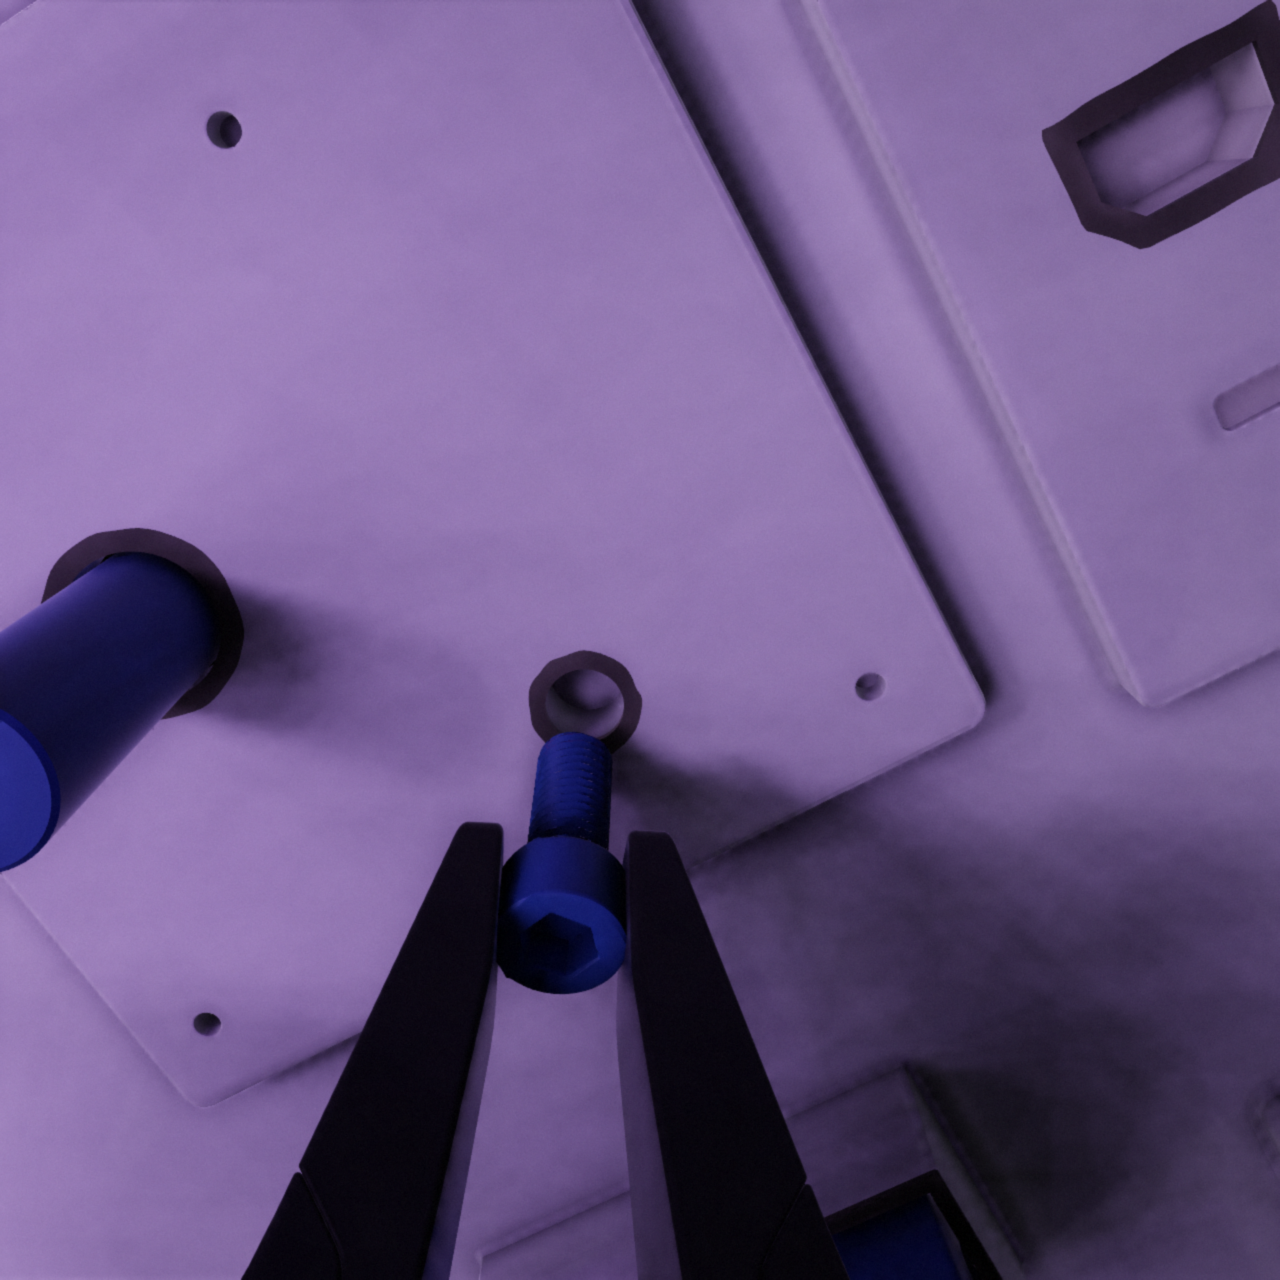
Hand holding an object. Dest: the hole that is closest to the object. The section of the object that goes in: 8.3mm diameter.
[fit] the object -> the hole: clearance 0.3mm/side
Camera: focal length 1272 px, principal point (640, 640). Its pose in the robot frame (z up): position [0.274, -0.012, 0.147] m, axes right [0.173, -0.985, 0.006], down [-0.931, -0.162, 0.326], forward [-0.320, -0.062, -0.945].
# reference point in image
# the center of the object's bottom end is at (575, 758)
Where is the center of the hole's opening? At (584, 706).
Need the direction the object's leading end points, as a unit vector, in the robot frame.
[0.19, 0.02, -0.98]

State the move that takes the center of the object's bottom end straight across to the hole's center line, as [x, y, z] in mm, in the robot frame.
[4.5, -0.1, 0.0]

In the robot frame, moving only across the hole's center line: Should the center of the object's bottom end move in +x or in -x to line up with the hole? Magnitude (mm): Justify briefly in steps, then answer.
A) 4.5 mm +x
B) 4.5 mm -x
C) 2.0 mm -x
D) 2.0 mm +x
Move right ≈ 0.4 mm, along [0.07, -1.00, 0.00]
Move away from the camera ≈ -4.5 mm, along [-1.00, -0.07, 0.00]
x: 0.4 × 0.07 + -4.5 × -1.0 = 4.5 mm
=> A

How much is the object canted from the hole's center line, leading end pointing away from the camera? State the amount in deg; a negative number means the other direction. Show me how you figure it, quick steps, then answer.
If it were straight, the object would be seen about 24° from end-on
It's seen about 36° from end-on
Its back end leans 36 - 24 = 12° away from the camera, so its leading end points towards the camera
=> -12

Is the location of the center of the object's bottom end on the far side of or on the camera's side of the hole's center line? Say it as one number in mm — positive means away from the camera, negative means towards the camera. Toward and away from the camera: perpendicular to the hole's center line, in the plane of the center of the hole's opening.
4.5

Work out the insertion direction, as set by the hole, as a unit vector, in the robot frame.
[0.00, 0.00, -1.00]
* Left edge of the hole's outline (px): (545, 702)
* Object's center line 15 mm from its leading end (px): (567, 846)
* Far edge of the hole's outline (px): (581, 742)
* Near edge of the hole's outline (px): (588, 669)
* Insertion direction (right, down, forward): [-0.01, -0.33, 0.95]
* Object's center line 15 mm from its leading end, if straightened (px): (569, 822)
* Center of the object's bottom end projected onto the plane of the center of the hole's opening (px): (577, 742)
